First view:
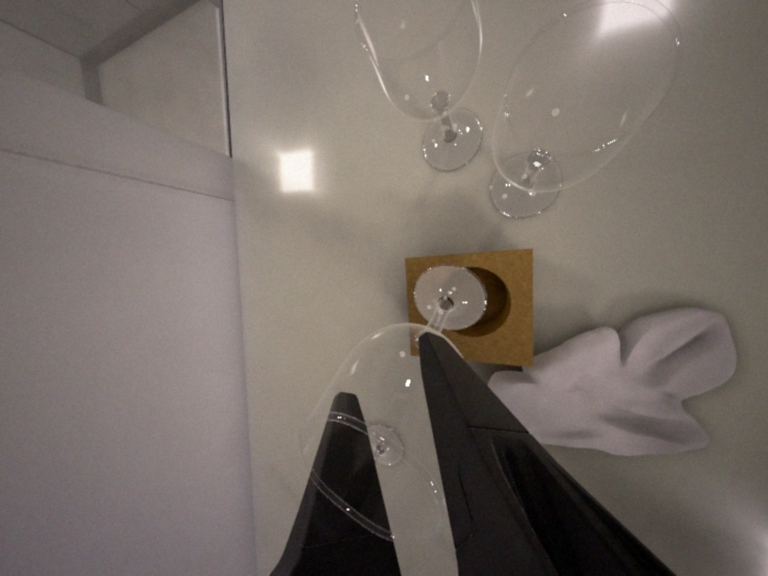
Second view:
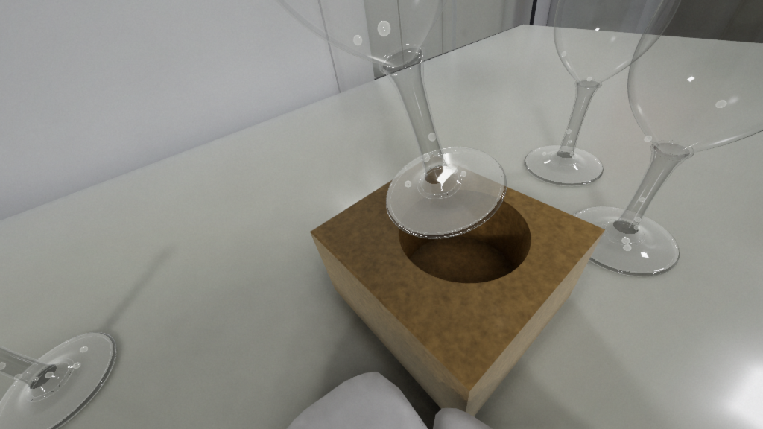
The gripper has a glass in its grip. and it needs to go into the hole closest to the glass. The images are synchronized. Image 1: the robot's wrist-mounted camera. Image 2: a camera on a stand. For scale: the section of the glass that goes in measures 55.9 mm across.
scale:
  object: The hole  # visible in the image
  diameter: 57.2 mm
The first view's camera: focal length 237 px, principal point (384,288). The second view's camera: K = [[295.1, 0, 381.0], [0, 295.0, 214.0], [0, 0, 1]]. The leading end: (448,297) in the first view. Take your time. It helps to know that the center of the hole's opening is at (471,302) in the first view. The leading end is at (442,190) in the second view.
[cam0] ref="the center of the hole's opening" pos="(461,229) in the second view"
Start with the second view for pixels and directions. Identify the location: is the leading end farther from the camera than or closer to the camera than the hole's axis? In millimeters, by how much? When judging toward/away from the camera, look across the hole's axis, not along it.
14.6 mm farther

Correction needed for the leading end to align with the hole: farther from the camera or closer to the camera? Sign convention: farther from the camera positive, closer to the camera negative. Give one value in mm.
-14.6

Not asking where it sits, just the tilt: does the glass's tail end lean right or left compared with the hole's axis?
left

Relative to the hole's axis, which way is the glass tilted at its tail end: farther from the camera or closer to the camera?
closer

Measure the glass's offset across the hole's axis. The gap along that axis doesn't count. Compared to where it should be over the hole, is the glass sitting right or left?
left
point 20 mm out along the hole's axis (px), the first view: (469,307)
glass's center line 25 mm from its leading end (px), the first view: (442,311)
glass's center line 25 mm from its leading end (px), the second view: (430,150)
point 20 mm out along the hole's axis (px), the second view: (463,195)
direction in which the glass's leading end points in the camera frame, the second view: [0.36, 0.60, 0.71]
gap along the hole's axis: 10.7 mm
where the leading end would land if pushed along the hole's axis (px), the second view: (442,207)
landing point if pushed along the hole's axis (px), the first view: (450,295)

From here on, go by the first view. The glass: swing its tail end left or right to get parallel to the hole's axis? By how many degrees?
2° right
